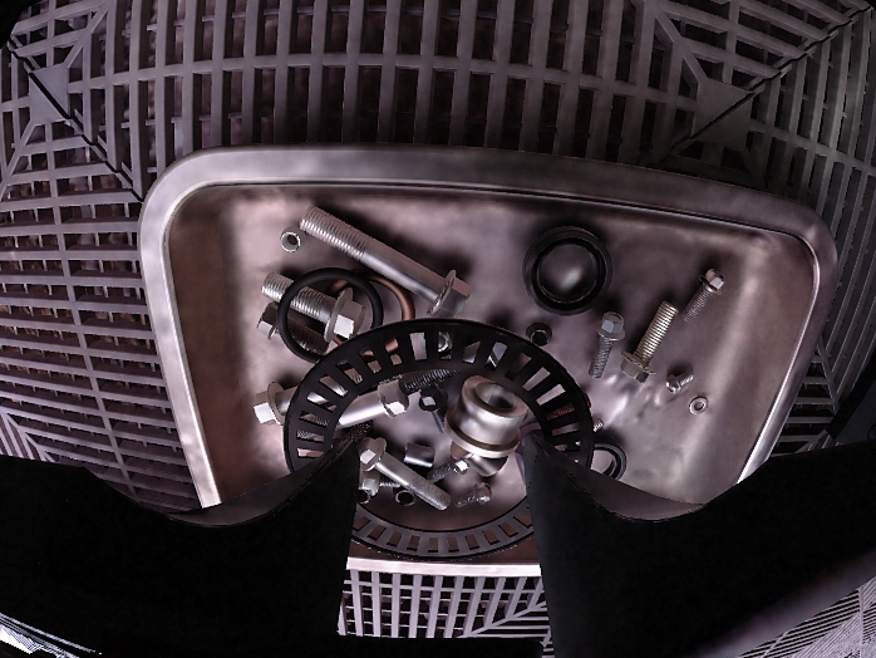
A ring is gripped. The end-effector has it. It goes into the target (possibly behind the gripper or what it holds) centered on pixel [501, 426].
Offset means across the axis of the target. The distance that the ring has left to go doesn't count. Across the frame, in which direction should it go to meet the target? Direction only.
right
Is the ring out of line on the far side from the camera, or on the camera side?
On the camera side, 12 mm.
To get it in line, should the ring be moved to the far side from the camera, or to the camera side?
To the far side from the camera, 12 mm.
